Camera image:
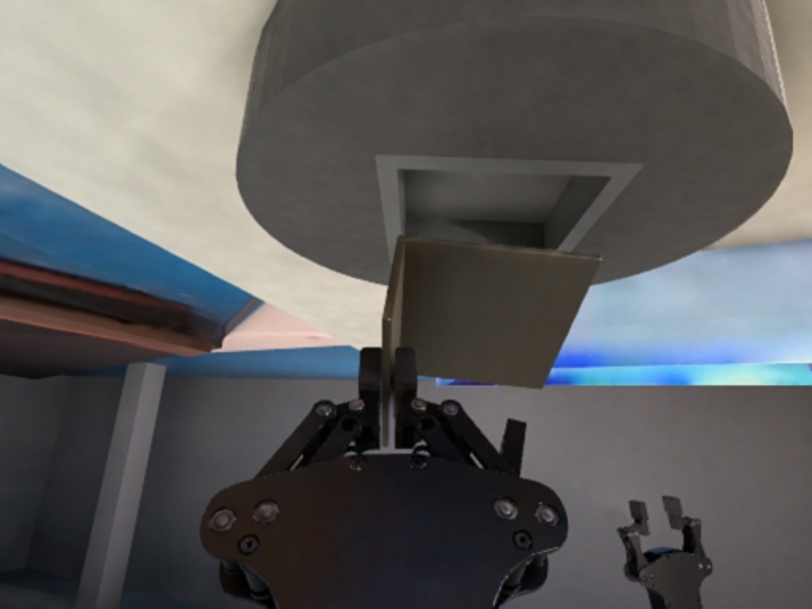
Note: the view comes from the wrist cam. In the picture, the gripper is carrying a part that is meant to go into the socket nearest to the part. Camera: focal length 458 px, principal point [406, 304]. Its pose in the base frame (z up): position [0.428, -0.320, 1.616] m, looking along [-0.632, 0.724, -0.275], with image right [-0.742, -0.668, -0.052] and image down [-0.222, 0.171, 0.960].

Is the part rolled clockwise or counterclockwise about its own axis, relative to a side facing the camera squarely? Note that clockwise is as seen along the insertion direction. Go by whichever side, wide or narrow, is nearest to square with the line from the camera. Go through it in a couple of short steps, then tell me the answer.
Across its leading end, its midline runs from [395, 311] to [567, 329]
Square to the camera, that would run from [395, 320] to [570, 320]
So it's rolled about 9° clockwise
=> clockwise
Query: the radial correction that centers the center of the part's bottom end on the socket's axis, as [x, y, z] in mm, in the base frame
[-2.0, -0.9, 0.0]
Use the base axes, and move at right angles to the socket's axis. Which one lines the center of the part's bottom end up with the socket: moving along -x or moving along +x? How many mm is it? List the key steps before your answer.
Move right ≈ 2.0 mm, along [-0.63, -0.78, 0.00]
Move to the far side ≈ 1.0 mm, along [-0.78, 0.63, 0.00]
x: 2.0 × -0.63 + 1.0 × -0.78 = -2.0 mm
=> -x, 2.0 mm
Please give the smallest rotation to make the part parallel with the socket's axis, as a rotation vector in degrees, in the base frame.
[-18, -21, 0]
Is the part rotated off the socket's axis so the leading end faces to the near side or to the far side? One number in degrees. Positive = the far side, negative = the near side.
28
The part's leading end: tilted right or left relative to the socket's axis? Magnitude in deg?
left, 1°
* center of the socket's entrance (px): [485, 226]
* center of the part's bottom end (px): [480, 320]
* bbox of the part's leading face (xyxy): [393, 233, 602, 385]
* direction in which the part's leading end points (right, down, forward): [0.10, -0.72, 0.69]
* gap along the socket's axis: 42.4 mm
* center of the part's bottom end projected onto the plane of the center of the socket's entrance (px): [481, 225]
